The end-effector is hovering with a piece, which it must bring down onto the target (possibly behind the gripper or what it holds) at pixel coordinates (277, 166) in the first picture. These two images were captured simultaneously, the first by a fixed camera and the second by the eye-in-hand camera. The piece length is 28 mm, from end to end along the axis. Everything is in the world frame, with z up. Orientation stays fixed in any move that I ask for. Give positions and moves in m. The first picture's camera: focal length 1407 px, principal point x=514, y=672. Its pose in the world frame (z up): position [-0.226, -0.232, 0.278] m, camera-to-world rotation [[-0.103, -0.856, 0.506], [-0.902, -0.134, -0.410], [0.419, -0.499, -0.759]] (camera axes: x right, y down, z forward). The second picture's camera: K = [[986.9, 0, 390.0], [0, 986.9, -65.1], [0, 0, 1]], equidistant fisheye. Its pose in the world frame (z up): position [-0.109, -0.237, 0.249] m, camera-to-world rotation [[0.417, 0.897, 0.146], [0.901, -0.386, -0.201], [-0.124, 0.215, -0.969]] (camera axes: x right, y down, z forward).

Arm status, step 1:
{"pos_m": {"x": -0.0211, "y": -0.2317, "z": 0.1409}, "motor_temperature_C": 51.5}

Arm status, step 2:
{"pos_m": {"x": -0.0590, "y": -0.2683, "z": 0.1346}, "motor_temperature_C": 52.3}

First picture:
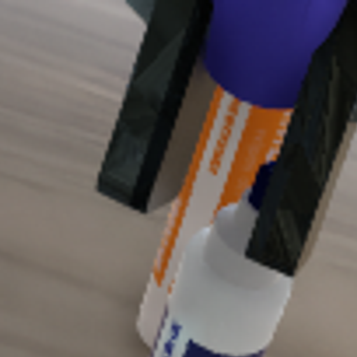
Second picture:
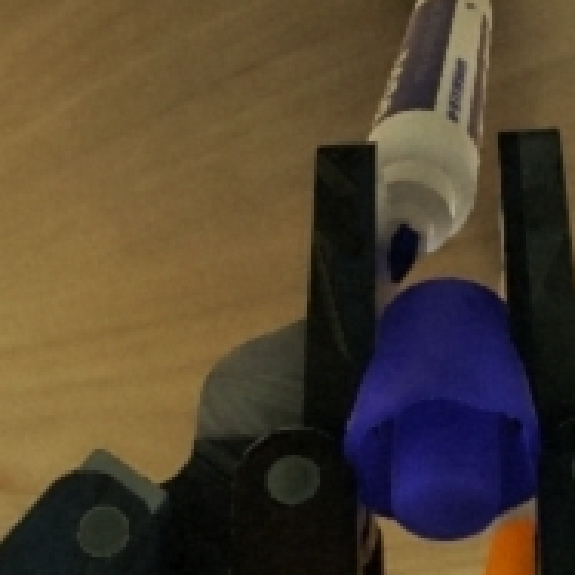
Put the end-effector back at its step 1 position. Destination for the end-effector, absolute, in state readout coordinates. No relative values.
{"x": -0.0211, "y": -0.2317, "z": 0.1409}
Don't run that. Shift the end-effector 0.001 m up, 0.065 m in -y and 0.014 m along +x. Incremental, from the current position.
{"x": 0.0140, "y": -0.0650, "z": 0.0010}
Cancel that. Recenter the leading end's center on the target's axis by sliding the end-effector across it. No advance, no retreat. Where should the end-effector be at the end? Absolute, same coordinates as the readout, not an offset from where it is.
{"x": -0.0633, "y": -0.2742, "z": 0.1346}
